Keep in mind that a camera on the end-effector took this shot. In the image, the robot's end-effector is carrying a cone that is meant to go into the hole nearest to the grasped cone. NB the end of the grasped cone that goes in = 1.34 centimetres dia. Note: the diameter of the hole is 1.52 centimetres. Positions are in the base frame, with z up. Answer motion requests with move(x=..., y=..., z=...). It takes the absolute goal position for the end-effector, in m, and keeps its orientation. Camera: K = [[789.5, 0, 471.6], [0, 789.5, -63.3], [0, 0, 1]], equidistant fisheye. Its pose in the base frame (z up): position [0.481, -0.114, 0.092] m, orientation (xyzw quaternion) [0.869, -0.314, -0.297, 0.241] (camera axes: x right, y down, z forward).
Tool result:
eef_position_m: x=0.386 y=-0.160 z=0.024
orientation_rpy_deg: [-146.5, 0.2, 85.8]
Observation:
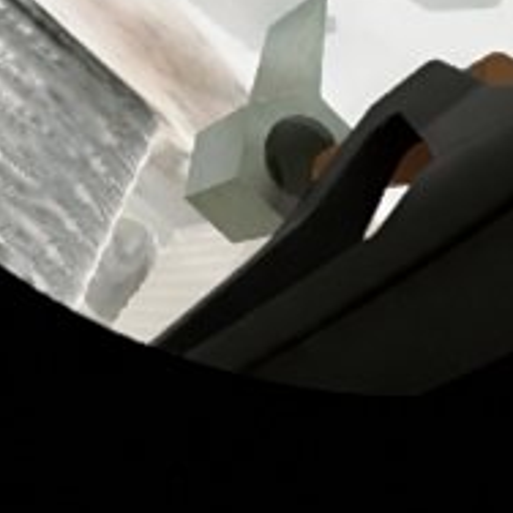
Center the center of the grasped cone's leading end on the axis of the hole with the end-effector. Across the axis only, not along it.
move(x=0.386, y=-0.156, z=0.021)
